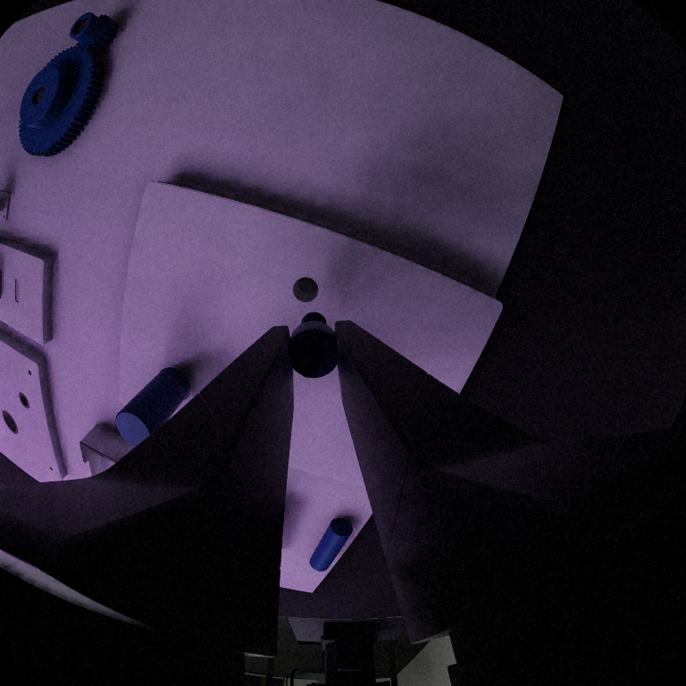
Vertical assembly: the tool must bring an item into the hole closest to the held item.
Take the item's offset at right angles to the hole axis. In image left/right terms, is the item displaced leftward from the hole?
No
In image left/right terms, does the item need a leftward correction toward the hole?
Yes
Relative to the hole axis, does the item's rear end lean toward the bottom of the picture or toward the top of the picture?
Up
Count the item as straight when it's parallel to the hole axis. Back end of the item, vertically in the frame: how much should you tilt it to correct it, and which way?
3°, down
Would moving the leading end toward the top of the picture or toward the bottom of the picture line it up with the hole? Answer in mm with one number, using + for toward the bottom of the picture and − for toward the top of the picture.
-8.9
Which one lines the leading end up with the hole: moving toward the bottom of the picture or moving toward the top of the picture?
Up
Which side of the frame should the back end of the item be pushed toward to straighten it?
Left
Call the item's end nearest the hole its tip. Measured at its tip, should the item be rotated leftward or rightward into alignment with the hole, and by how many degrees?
Rightward, 3°
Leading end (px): (314, 323)
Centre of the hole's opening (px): (305, 289)
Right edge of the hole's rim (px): (318, 289)
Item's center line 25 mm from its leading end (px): (312, 349)
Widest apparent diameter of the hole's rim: 25 px
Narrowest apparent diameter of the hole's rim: 24 px
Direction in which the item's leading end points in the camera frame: [-0.07, -0.31, 0.95]
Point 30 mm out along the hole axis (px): (295, 311)
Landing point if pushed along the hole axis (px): (316, 313)
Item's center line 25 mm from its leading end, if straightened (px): (307, 353)
